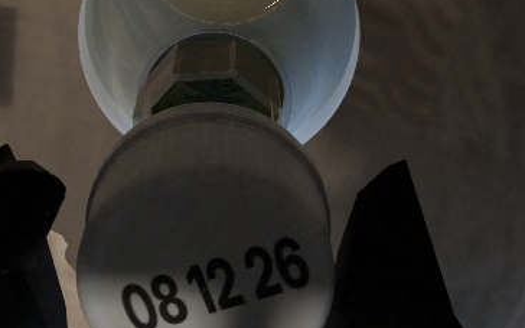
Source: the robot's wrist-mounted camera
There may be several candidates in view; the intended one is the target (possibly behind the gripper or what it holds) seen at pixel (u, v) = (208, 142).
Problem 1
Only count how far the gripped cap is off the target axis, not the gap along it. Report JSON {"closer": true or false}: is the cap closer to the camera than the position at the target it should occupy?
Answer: {"closer": true}
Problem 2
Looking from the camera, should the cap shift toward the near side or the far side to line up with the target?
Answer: Far side
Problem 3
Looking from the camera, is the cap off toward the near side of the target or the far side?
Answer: Near side
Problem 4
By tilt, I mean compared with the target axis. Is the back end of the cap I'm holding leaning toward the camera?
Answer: Yes.
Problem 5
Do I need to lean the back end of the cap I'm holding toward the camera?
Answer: No.
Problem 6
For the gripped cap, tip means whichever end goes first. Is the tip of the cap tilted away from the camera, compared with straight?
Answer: Yes
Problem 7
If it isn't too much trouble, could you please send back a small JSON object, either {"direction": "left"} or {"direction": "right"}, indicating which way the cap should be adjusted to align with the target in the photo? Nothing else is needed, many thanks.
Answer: {"direction": "left"}
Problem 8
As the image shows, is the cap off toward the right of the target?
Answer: Yes
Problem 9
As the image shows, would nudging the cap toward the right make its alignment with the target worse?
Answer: Yes
